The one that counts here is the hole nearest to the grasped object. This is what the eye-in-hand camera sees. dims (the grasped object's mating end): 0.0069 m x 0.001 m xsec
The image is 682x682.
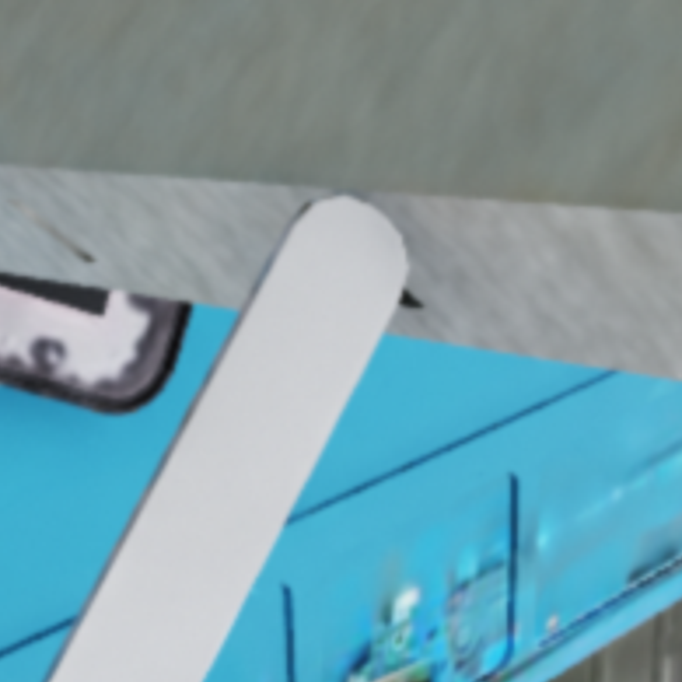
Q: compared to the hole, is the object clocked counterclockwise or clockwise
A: counterclockwise

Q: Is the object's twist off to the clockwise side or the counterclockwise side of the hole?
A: counterclockwise

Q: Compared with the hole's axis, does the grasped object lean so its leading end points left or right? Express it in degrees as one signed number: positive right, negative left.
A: 0

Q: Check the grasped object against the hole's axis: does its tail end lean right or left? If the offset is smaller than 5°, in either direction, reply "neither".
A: neither

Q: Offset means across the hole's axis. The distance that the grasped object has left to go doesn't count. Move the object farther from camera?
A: Yes

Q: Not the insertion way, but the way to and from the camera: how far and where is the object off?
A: 9.1 mm too close to the camera

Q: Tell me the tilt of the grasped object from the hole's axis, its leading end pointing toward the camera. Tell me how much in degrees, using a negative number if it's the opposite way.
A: 1
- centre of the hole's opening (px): [374, 270]
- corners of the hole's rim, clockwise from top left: [319, 228], [344, 230], [427, 309], [402, 306]
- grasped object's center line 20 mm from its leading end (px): [179, 575]
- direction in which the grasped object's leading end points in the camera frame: [0.46, -0.88, 0.10]
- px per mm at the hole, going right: 18.7
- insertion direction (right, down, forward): [0.46, -0.88, 0.11]

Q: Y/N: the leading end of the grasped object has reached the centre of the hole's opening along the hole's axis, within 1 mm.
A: yes
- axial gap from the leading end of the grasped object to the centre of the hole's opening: 0.4 mm
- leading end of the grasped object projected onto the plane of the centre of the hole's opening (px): [376, 200]
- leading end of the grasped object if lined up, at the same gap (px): [370, 277]
